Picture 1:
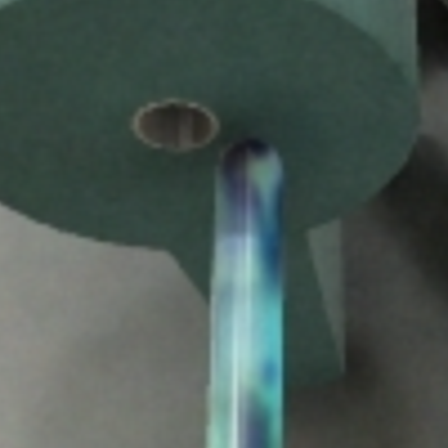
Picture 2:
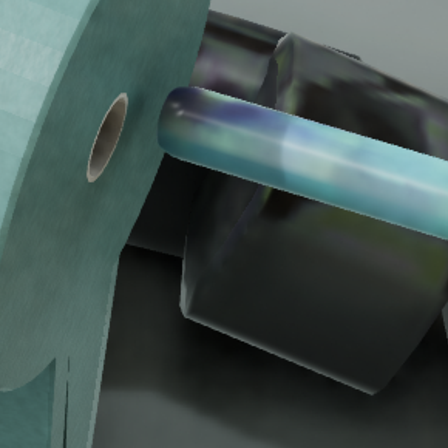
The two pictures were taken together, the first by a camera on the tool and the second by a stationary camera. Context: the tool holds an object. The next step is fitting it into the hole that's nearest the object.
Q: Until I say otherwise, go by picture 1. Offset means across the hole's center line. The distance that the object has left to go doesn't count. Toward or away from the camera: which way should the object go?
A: Toward the camera

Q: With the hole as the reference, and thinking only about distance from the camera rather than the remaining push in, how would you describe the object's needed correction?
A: Closer to the camera

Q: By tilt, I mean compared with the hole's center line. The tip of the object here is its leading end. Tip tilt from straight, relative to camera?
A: 6° away from the camera.

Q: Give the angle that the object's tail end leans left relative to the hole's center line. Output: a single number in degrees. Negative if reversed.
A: 1
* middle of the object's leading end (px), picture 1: (249, 155)
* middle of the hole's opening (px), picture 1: (175, 125)
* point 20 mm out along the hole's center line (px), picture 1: (173, 289)
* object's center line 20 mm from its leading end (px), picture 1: (247, 308)
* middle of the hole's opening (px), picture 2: (107, 137)
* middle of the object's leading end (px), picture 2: (166, 116)
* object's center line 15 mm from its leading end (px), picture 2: (310, 159)
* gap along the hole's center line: 3 mm
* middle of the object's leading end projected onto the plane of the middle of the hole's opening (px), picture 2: (137, 105)
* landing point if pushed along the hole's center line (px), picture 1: (249, 131)
